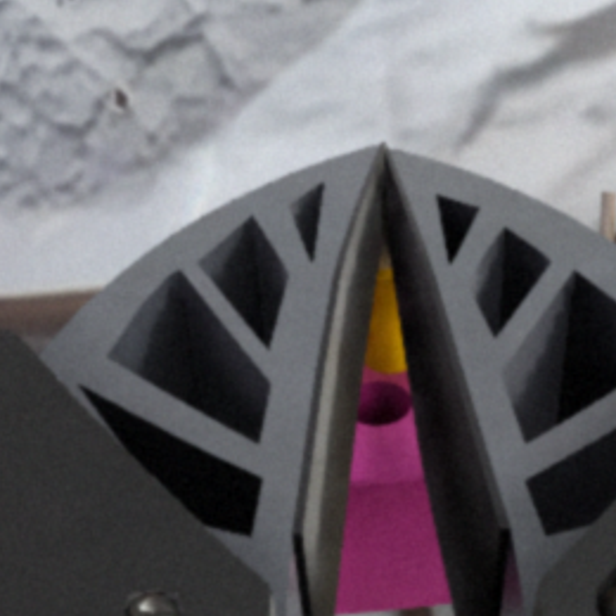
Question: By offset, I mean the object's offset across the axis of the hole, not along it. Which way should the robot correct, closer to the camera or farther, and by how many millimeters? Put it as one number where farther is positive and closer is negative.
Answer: -8.9 mm
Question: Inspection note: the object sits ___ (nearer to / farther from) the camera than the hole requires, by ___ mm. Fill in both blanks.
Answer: Farther from, 8.9 mm
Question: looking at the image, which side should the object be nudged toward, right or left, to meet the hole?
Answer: left
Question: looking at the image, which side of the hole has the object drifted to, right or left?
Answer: right
